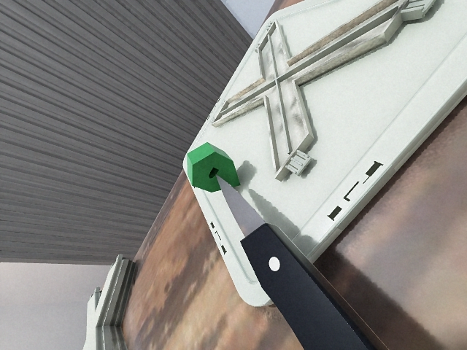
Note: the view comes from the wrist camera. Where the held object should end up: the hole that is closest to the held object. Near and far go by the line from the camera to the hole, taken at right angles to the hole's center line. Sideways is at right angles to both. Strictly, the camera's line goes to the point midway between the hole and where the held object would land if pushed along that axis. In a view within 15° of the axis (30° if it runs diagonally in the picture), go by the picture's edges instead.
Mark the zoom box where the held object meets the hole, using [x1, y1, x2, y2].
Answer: [150, 140, 250, 240]
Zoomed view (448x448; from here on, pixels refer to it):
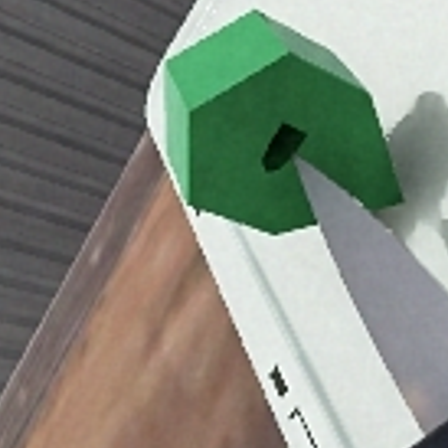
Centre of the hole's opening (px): (281, 150)
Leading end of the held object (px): (293, 153)
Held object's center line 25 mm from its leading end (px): (342, 226)
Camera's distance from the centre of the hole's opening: 15.3 cm
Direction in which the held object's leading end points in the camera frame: [-0.41, -0.49, 0.77]
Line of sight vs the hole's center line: 36°
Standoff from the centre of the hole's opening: 0 mm
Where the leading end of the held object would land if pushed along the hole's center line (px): (292, 152)
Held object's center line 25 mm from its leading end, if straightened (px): (341, 228)
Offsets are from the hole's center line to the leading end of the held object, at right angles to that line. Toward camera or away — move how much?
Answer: 2 mm toward the camera.
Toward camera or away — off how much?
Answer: 2 mm away from the camera.
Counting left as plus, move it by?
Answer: 2 mm
